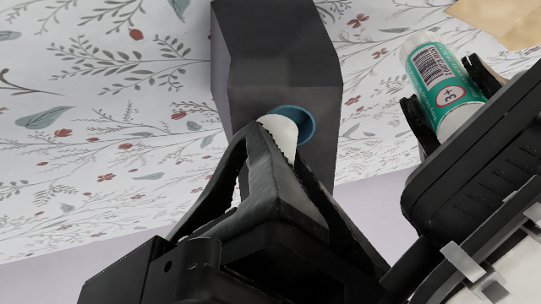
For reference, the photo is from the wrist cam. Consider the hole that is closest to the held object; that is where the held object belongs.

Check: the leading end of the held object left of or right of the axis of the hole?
Left
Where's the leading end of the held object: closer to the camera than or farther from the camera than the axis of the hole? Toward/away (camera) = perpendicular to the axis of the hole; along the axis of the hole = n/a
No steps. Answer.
Closer
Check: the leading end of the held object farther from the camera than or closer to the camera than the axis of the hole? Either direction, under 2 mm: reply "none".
Closer
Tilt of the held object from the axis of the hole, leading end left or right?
Right
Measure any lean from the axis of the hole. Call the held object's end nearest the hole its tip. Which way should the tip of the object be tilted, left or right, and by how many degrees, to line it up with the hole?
Left, 7 degrees
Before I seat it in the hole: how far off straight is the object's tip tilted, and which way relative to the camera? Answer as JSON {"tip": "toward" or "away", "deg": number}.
{"tip": "toward", "deg": 7}
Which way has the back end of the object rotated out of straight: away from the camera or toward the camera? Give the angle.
Away from the camera, 7°
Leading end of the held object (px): (275, 129)
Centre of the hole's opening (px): (288, 127)
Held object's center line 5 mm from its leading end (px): (274, 138)
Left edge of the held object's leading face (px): (253, 127)
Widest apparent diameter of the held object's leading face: 45 px
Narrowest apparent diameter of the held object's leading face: 30 px
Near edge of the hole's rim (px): (288, 107)
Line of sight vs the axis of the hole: 40°
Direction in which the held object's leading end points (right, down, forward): [0.14, -0.76, 0.63]
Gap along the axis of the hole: 10.1 mm
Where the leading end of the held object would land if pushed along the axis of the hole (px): (276, 115)
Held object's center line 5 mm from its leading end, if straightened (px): (275, 137)
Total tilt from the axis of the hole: 10°
